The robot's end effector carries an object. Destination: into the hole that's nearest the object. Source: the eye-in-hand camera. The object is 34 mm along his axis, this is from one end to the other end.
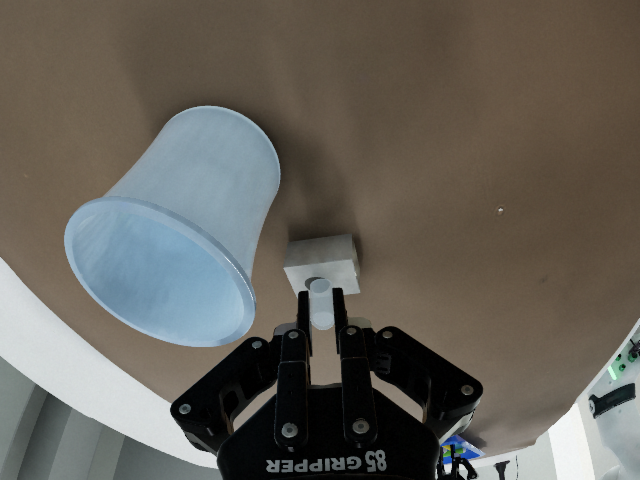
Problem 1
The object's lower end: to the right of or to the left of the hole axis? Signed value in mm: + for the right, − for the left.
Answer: 3
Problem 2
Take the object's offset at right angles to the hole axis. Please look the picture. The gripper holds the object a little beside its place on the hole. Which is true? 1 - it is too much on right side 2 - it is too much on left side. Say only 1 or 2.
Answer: 1
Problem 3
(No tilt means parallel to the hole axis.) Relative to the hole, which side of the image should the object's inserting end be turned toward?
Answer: Right
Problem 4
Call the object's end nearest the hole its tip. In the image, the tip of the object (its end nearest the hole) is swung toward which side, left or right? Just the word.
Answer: left
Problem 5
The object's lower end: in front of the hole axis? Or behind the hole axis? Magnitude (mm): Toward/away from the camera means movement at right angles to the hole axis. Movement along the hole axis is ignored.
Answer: In front, 1 mm
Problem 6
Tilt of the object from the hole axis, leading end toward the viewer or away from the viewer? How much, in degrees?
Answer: Away, 14°
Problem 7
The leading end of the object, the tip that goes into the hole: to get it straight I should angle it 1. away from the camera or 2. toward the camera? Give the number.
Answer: 2
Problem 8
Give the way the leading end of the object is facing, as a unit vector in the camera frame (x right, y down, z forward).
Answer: [-0.02, -0.46, 0.89]
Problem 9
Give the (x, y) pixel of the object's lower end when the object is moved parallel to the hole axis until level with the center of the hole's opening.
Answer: x=321, y=284
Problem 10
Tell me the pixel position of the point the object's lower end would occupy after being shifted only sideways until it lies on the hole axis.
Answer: x=316, y=288
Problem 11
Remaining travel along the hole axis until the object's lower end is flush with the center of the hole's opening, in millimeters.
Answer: 3 mm
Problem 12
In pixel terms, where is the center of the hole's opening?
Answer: x=317, y=285
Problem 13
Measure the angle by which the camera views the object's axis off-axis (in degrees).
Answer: 36°
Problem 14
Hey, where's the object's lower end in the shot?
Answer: x=321, y=287
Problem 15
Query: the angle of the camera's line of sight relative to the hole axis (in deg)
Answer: 50°
